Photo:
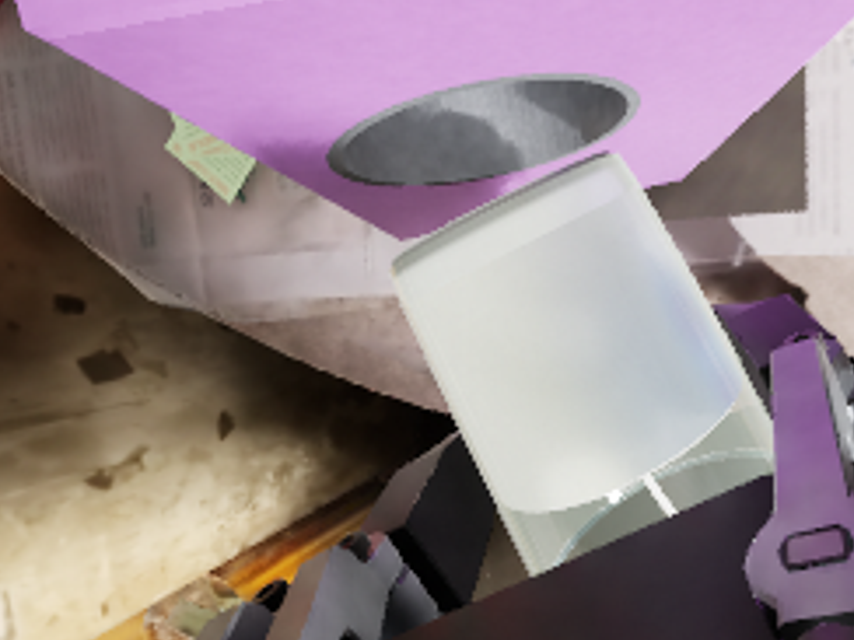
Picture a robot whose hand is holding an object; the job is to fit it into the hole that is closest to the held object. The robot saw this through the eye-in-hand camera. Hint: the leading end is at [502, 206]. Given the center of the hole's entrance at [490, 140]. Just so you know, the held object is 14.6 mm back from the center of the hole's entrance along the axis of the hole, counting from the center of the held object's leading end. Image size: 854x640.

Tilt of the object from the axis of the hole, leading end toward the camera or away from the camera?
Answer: Toward
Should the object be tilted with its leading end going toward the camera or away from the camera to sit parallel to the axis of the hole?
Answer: Away
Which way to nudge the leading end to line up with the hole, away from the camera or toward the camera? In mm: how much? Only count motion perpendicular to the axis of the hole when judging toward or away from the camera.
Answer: Hard to tell from this view: somewhere between 2 mm toward and 9 mm away. I'd look again from closer, or from another side.
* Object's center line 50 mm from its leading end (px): [608, 410]
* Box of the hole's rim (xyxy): [341, 79, 628, 183]
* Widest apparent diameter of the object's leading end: 259 px
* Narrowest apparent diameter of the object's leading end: 18 px
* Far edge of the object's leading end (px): [501, 215]
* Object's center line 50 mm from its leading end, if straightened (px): [559, 436]
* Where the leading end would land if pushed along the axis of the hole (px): [484, 137]
